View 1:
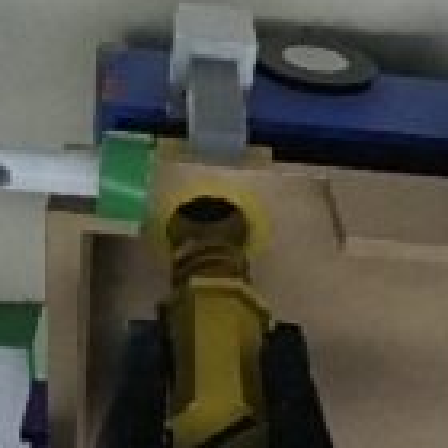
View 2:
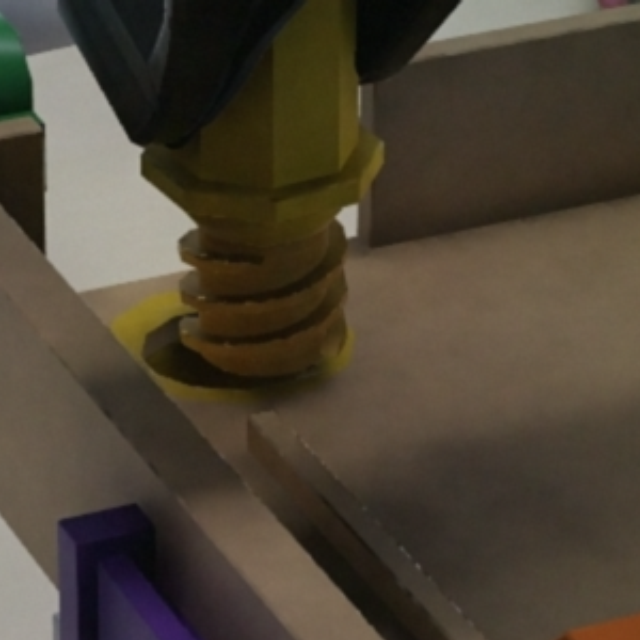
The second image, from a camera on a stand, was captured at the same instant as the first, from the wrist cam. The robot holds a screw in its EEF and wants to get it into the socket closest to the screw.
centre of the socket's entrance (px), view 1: [207, 234]
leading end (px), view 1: [209, 261]
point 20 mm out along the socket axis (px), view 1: [210, 289]
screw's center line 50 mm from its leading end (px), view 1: [215, 430]
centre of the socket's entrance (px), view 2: [230, 342]
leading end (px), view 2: [263, 347]
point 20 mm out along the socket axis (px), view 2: [230, 179]
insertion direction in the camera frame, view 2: [0.01, 0.87, 0.49]
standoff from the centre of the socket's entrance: 2.3 mm
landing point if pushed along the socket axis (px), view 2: [262, 365]
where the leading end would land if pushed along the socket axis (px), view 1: [209, 256]
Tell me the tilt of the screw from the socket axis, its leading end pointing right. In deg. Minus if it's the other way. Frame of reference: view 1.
0
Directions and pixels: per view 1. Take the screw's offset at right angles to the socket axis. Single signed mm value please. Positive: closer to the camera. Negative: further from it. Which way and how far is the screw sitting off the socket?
-6.3
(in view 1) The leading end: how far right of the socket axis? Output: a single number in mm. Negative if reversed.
0.1
